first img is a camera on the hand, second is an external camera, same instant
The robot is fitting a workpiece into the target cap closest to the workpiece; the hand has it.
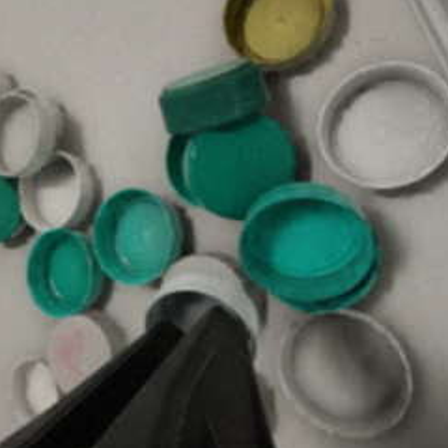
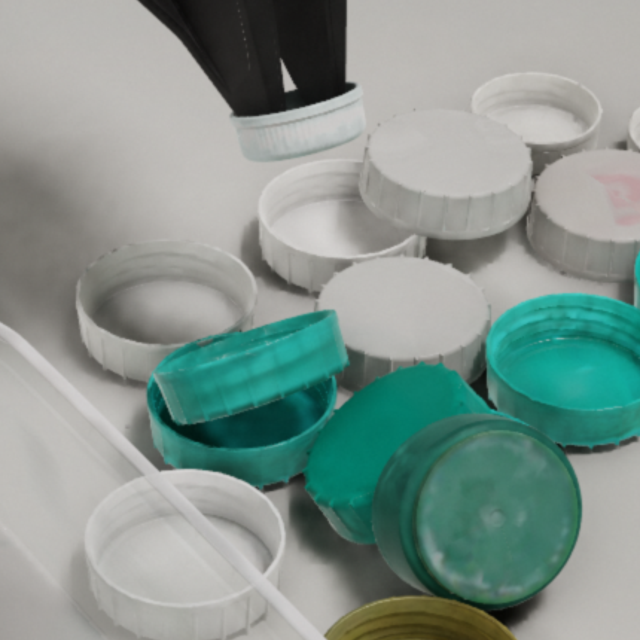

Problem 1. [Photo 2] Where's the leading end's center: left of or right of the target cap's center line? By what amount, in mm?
Right, 25.2 mm

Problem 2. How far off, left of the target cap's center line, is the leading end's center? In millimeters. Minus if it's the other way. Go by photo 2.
-25.2

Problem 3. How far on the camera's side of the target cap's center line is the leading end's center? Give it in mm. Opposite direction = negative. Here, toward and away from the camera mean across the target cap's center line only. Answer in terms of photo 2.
5.1

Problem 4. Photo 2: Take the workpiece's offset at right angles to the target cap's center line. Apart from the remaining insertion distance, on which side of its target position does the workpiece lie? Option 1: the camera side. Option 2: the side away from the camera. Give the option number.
1

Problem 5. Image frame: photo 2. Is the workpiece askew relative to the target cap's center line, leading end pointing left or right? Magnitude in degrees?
Left, 5°

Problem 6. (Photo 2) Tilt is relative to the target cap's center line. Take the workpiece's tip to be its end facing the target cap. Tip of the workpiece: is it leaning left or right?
Left.

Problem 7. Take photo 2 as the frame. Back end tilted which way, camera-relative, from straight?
Toward the camera.
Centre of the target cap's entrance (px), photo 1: [303, 252]
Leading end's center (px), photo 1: [207, 312]
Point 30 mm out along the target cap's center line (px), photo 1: [308, 324]
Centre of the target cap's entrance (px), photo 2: [244, 341]
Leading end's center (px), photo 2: [305, 146]
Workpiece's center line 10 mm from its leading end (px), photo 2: [294, 99]
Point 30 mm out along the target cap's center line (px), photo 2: [197, 206]
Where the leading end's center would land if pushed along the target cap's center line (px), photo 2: [359, 304]
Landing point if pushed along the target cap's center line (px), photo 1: [223, 234]

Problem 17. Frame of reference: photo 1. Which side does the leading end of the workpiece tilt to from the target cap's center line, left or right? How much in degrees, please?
Right, 6°
